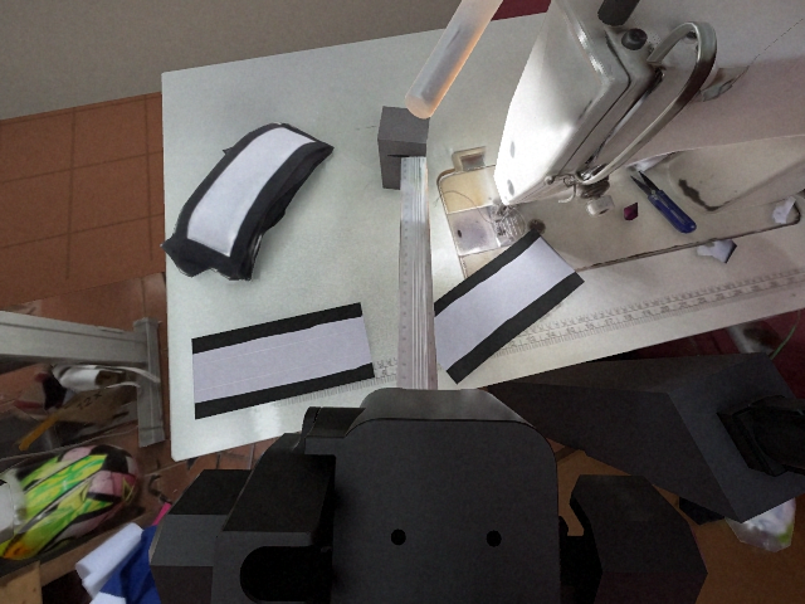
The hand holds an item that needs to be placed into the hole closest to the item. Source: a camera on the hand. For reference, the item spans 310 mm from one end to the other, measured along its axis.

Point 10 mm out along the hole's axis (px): (399, 163)
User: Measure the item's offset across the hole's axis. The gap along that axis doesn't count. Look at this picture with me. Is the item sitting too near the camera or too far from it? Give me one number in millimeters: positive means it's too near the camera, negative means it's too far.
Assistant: +4.0 mm
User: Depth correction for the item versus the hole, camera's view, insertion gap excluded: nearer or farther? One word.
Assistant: farther
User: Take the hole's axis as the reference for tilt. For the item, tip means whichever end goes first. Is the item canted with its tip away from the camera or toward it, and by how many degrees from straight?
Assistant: Tip away from the camera, 14°
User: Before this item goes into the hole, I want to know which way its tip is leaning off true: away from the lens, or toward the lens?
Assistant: Away from the lens
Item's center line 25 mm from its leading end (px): (413, 171)
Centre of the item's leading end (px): (413, 157)
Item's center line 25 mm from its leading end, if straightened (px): (411, 175)
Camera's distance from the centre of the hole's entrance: 37.1 cm
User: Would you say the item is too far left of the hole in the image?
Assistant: No
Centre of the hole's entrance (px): (400, 156)
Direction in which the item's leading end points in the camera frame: [0.01, -0.88, 0.47]
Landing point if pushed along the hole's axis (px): (414, 155)
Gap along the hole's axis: 2.5 mm
